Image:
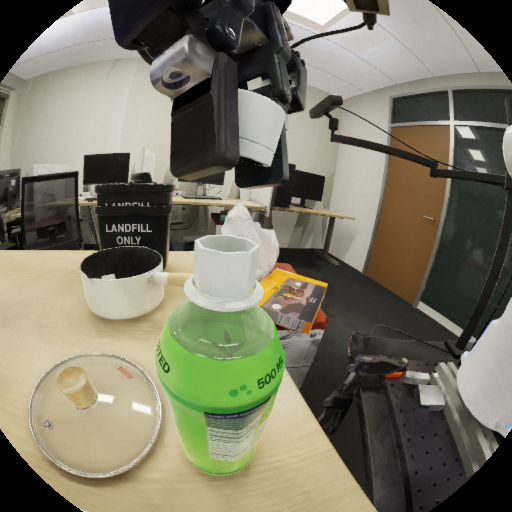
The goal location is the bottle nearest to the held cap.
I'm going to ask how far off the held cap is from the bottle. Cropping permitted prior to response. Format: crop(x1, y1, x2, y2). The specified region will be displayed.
crop(100, 80, 370, 350)
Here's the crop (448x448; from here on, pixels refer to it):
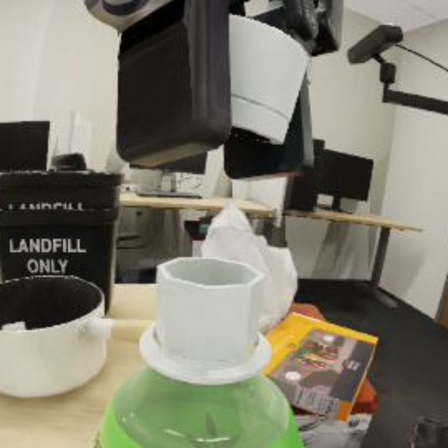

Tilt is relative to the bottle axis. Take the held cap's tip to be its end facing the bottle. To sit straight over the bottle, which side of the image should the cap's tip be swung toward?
Right

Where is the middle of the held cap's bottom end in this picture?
(214, 126)

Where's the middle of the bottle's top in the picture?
(210, 270)

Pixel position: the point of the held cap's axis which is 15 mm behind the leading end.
(234, 62)

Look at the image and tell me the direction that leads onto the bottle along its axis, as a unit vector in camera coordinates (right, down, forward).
[-0.12, 0.94, 0.32]

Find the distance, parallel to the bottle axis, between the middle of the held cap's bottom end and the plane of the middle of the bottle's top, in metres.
0.0317 m

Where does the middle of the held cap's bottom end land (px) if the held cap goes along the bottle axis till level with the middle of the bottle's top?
(200, 269)

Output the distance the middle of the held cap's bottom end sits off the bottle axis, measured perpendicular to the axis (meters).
0.0024
